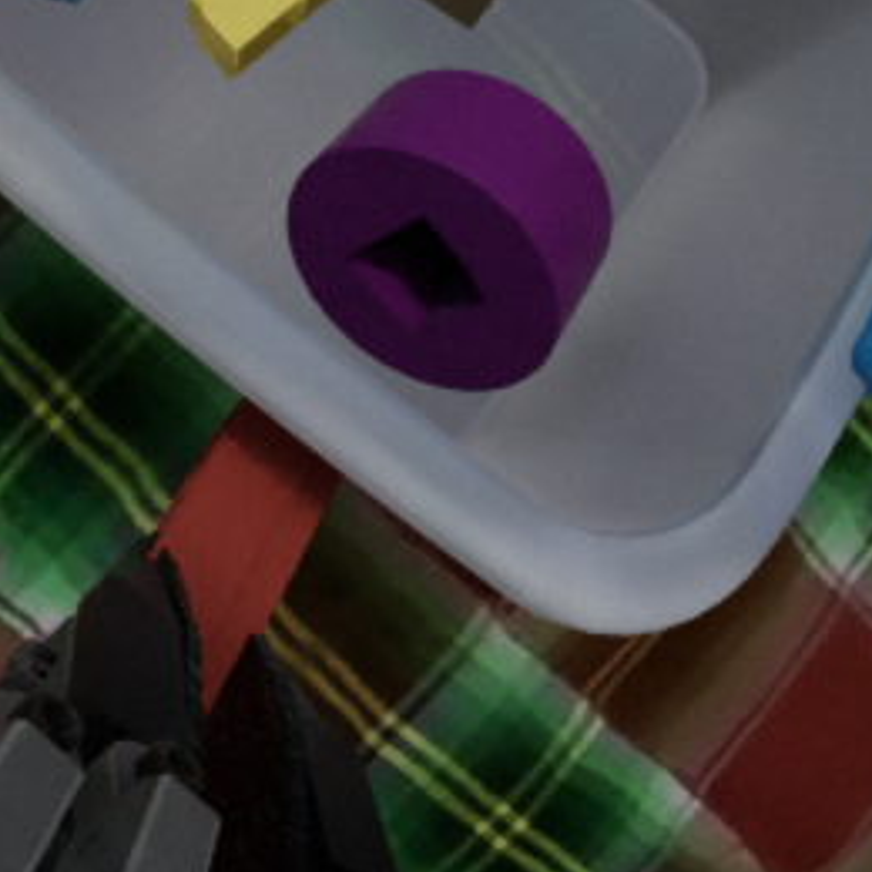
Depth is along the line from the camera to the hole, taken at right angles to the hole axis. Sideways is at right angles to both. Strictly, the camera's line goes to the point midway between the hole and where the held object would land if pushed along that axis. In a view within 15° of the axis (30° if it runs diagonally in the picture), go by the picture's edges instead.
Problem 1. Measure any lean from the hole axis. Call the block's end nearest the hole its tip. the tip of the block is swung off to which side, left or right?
left
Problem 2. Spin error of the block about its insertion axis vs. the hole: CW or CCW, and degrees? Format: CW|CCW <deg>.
CCW 17
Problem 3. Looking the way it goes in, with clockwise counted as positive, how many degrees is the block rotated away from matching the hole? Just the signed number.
-17
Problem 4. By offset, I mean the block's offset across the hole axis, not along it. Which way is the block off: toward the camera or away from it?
Toward the camera, 7.8 mm.
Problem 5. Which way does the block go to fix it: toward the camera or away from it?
Away from the camera, 7.8 mm.
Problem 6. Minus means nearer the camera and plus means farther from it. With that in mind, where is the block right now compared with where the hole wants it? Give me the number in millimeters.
-7.8 mm
